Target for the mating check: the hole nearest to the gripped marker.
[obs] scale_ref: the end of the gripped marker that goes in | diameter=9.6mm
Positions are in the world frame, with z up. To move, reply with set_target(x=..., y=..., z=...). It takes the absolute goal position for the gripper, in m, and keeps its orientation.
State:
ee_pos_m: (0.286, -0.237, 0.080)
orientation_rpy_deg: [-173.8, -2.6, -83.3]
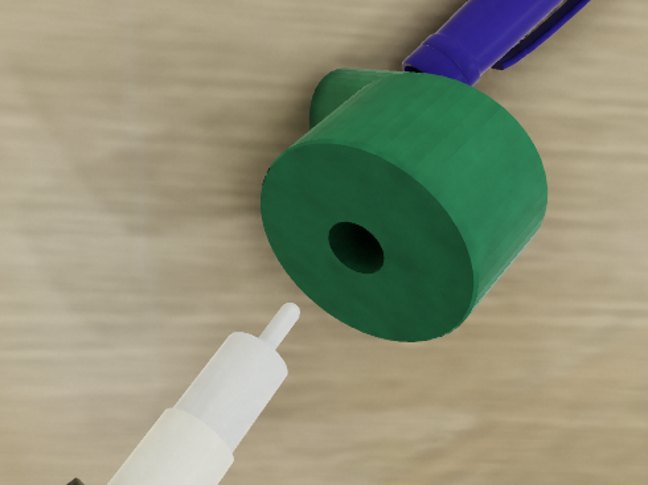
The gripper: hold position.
set_target(x=0.286, y=-0.237, z=0.080)
